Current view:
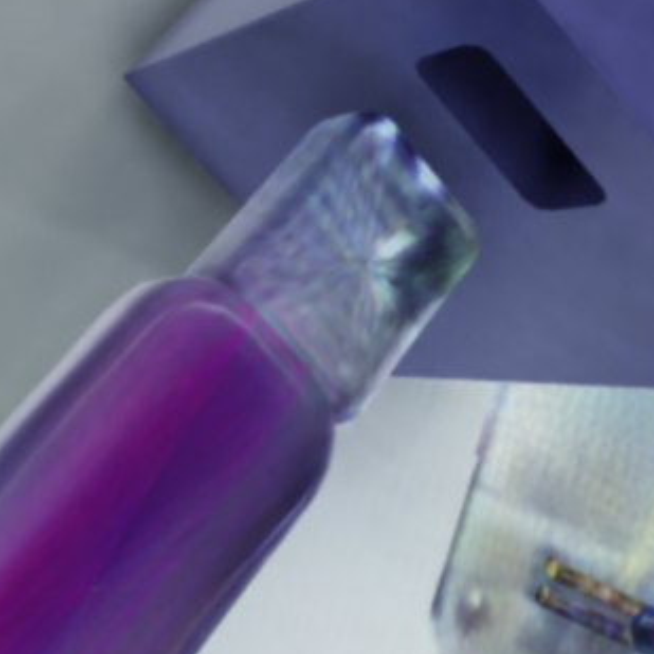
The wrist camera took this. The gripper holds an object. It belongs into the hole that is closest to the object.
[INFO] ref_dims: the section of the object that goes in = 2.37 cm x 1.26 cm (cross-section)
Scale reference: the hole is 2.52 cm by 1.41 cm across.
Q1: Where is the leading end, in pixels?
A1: (408, 173)
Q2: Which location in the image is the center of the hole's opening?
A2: (508, 130)
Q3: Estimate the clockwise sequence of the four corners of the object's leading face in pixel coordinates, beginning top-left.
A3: (326, 115), (382, 98), (492, 232), (431, 242)
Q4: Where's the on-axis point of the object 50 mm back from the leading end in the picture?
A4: (155, 493)
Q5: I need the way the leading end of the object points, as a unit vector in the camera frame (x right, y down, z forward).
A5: [0.60, -0.63, 0.49]
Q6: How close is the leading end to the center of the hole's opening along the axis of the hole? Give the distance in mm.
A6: 7.8 mm
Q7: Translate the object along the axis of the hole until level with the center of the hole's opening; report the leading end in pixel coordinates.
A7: (443, 129)
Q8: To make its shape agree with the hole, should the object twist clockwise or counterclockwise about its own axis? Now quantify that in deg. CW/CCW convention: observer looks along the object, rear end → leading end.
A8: counterclockwise, 1°
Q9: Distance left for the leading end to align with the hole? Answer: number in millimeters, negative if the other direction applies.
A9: -6.1
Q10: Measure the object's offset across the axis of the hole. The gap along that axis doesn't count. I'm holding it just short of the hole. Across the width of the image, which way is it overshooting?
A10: To the left.
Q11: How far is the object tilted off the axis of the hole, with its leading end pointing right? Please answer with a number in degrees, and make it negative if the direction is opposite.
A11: -1
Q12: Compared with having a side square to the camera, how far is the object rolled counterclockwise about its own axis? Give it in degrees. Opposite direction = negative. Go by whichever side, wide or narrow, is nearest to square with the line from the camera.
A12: -23
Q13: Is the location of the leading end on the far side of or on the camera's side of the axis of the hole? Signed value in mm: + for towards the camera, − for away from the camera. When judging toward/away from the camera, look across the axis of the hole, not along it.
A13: -9.1
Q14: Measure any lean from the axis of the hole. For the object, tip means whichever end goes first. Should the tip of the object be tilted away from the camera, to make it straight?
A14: No
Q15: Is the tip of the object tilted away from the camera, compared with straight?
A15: Yes
